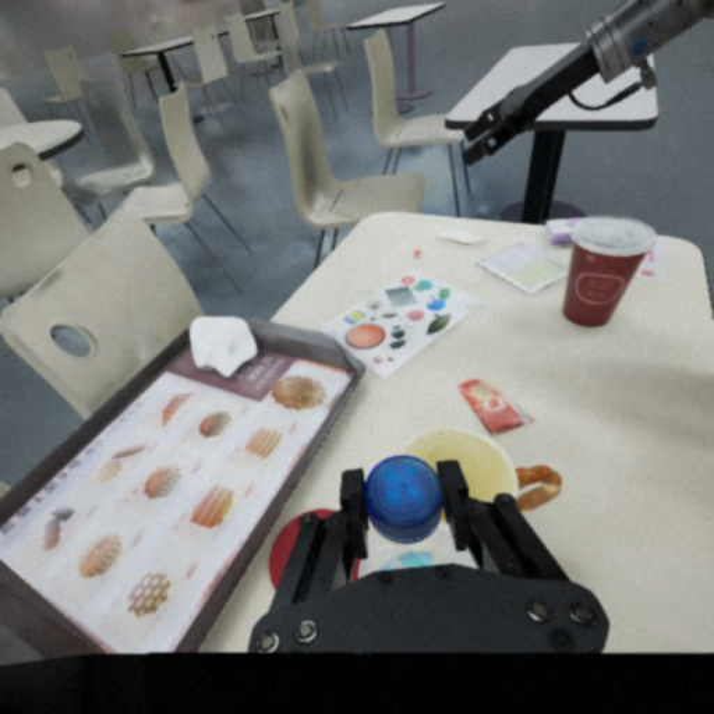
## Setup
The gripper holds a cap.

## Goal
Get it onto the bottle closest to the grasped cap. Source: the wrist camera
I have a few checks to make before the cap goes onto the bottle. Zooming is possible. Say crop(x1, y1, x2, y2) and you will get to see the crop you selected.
crop(330, 440, 510, 620)
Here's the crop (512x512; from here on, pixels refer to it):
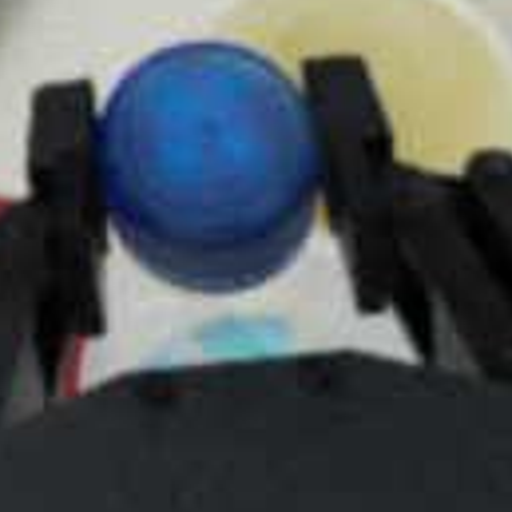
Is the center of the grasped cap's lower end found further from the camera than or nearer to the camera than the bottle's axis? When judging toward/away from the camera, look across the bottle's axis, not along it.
Further
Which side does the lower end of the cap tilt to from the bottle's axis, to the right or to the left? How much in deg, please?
0 deg
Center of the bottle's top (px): (252, 296)
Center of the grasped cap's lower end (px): (210, 188)
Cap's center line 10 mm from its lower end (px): (207, 156)
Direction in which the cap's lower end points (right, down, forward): [0.12, 0.71, 0.70]
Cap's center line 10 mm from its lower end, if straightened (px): (207, 155)
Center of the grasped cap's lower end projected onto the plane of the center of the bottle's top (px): (215, 255)
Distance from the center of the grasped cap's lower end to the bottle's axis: 8.6 mm
